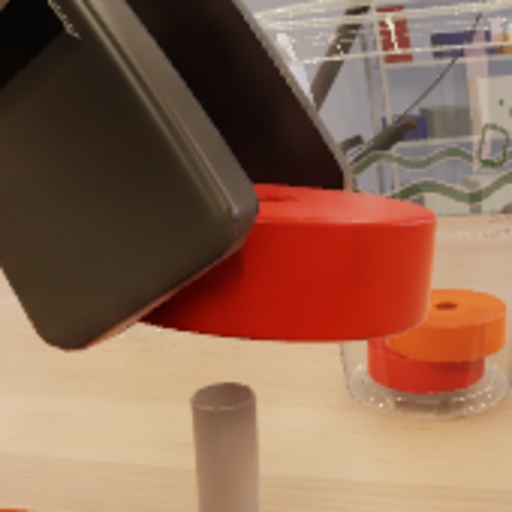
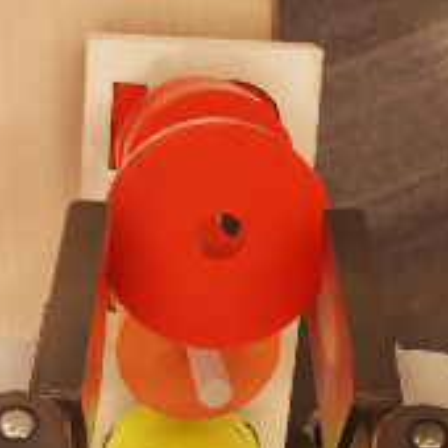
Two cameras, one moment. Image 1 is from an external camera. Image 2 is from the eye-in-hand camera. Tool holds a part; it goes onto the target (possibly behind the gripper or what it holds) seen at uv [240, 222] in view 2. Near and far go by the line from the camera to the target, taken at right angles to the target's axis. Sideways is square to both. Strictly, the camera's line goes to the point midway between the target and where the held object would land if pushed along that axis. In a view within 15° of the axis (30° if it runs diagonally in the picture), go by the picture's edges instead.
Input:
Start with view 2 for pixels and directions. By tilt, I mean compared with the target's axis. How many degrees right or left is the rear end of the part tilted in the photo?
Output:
2° left.
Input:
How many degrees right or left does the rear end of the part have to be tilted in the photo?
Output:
2° right.
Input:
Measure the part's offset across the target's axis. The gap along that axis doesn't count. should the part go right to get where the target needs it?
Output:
yes
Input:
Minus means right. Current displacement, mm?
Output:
4 mm
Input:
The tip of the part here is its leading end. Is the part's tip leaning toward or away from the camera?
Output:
It's leaning away from the camera.
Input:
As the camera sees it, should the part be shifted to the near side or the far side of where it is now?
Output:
the far side
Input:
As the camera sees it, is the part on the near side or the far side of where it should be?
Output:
the near side
